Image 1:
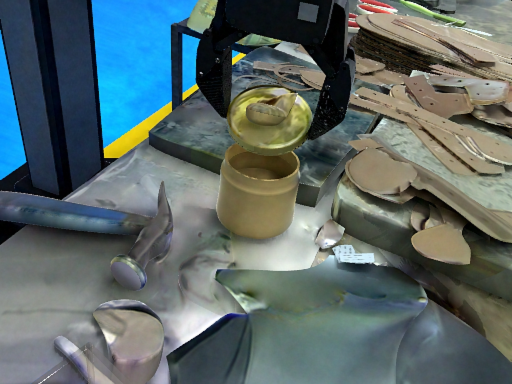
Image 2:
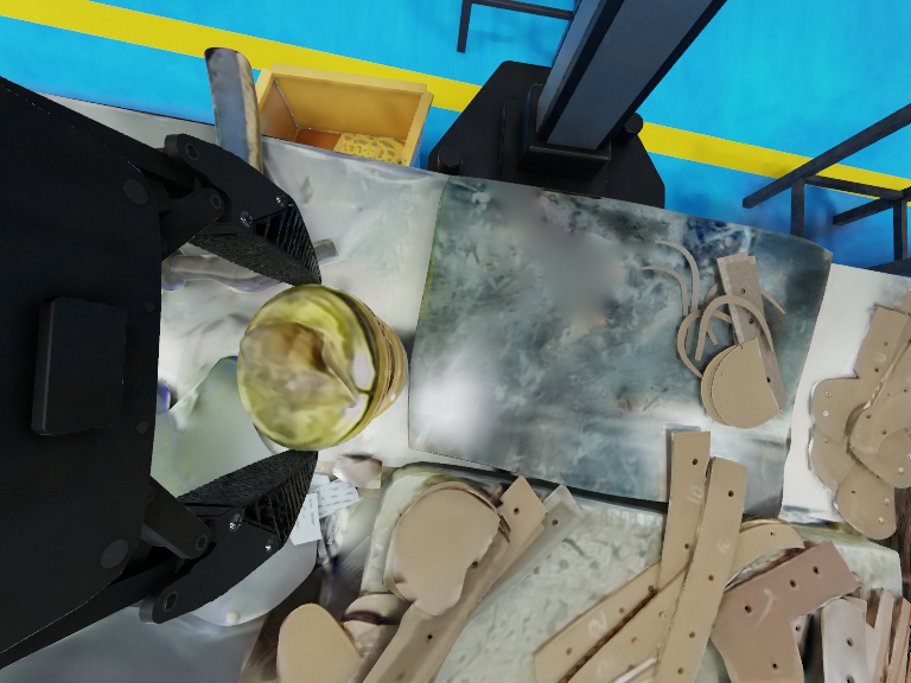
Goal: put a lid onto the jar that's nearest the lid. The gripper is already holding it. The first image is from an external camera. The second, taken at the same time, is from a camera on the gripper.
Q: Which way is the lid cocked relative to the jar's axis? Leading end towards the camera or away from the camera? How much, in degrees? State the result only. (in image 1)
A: 20.3° away
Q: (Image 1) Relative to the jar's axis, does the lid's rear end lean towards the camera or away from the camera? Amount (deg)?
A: 20.3° towards
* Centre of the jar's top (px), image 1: (262, 158)
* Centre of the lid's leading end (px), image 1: (269, 121)
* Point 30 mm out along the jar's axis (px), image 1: (266, 133)
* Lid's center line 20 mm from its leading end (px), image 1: (270, 108)
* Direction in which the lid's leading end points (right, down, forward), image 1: [-0.03, 0.54, 0.84]
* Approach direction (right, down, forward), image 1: [-0.12, 0.79, 0.60]
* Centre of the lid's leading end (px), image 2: (317, 366)
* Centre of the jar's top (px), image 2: (337, 365)
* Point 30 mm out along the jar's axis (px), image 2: (324, 365)
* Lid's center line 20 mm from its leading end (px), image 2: (289, 366)
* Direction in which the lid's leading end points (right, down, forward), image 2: [0.25, 0.07, 0.96]
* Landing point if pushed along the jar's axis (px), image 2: (337, 367)
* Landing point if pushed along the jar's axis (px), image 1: (263, 158)
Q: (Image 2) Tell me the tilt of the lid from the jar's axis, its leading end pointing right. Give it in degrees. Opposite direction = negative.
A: +20.5
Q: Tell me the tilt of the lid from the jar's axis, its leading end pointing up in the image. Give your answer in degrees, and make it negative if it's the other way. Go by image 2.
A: +0.5
